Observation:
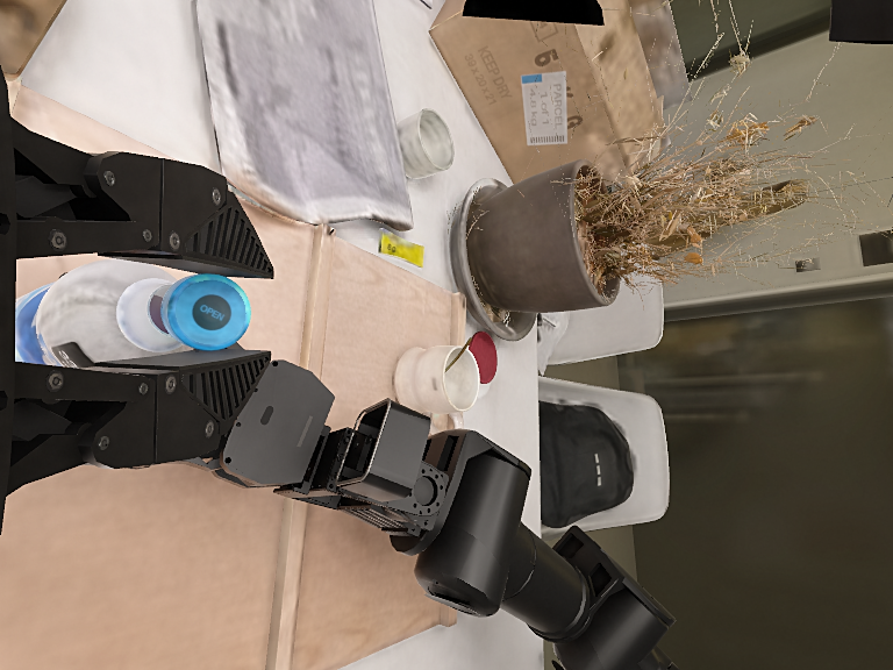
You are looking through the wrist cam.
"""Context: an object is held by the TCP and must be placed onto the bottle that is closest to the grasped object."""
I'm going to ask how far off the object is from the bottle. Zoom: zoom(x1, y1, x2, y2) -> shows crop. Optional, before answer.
zoom(120, 240, 270, 390)
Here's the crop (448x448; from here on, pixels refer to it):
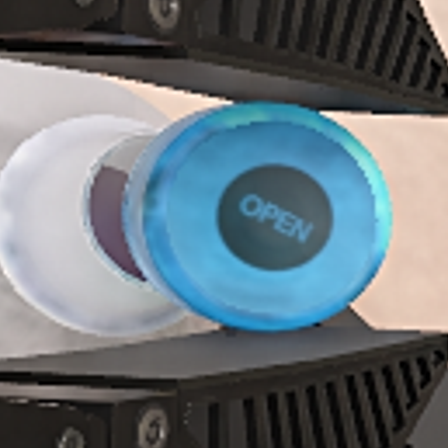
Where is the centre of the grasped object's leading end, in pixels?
x=249, y=214
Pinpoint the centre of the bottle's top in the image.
x=168, y=212
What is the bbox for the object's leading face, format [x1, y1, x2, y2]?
[122, 104, 365, 324]
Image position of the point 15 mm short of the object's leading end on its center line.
x=272, y=217
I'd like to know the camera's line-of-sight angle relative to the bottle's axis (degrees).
27°
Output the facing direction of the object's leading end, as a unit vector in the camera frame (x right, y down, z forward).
[-0.60, -0.06, 0.79]
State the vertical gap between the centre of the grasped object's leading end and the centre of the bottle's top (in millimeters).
15.9 mm
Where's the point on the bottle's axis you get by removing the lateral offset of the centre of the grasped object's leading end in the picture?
x=225, y=197
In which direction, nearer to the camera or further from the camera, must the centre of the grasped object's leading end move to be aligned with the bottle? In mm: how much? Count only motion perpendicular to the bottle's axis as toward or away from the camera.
Nearer, 2.4 mm
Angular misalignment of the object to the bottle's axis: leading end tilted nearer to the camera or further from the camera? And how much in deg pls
Further, 20°
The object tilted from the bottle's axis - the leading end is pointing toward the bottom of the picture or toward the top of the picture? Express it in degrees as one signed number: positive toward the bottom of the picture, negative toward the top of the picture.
-4
